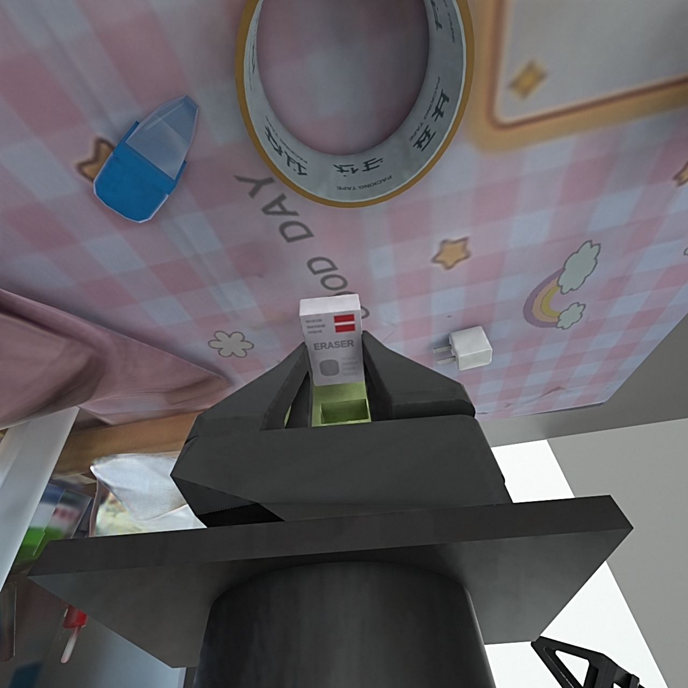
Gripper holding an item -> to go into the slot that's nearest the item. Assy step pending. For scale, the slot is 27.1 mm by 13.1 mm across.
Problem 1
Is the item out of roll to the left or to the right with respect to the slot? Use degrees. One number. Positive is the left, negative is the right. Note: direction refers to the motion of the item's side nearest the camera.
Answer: +1
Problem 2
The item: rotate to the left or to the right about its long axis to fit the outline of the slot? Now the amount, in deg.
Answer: 1° right
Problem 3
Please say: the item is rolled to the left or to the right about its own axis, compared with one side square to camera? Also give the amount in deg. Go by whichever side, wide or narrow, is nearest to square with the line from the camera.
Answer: 3° left
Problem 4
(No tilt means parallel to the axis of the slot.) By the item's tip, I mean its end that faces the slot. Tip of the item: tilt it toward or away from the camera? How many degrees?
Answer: Away, 7°
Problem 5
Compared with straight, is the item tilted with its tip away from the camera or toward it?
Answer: It's tilted with its tip toward the camera.
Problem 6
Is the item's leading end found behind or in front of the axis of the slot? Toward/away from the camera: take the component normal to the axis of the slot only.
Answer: Behind
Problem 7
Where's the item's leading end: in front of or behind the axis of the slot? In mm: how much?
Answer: 3 mm behind
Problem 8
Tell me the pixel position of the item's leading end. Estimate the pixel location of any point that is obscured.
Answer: (339, 375)
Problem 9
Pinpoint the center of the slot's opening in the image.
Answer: (344, 411)
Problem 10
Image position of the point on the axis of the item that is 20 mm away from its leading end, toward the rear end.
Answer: (335, 348)
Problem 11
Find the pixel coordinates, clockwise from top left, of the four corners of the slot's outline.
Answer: (320, 403), (366, 398), (369, 419), (321, 424)
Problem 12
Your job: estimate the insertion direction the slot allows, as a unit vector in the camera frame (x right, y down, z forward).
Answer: [0.07, 0.62, 0.78]
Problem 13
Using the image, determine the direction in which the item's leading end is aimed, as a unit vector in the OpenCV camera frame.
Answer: [0.08, 0.71, 0.70]
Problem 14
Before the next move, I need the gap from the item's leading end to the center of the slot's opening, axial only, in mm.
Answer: 32
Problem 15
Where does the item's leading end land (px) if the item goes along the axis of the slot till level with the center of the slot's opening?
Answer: (343, 406)
